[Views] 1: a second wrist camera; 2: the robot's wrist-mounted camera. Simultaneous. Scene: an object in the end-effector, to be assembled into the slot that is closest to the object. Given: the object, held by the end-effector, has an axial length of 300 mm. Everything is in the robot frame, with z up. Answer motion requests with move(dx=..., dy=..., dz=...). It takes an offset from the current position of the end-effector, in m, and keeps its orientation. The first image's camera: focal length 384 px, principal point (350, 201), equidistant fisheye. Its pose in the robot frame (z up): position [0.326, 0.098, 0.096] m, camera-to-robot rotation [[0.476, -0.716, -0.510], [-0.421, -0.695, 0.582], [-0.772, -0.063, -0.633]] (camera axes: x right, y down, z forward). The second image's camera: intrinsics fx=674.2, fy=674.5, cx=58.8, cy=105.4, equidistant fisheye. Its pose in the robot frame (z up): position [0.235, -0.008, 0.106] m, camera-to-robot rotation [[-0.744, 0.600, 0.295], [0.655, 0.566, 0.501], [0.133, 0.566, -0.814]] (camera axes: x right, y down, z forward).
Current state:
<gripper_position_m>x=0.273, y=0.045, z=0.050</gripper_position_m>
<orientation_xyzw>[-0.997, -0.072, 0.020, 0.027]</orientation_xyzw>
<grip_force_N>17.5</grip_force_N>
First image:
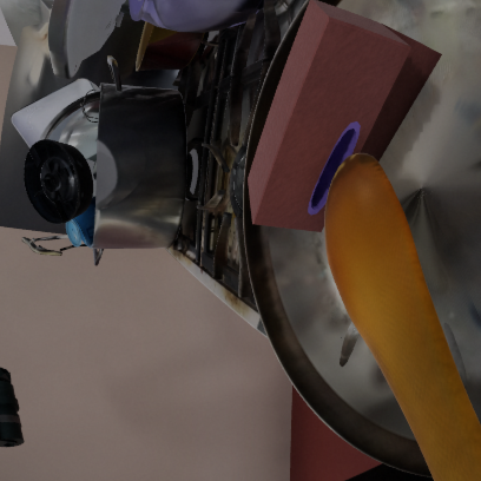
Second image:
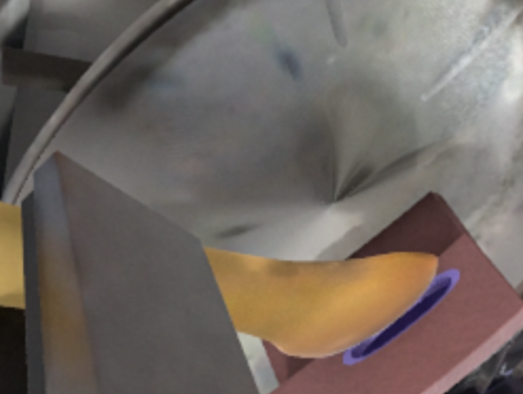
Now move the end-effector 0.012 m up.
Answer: move(dx=0.000, dy=0.000, dz=0.012)

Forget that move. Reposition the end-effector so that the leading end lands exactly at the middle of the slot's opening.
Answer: move(dx=0.001, dy=0.003, dz=0.000)
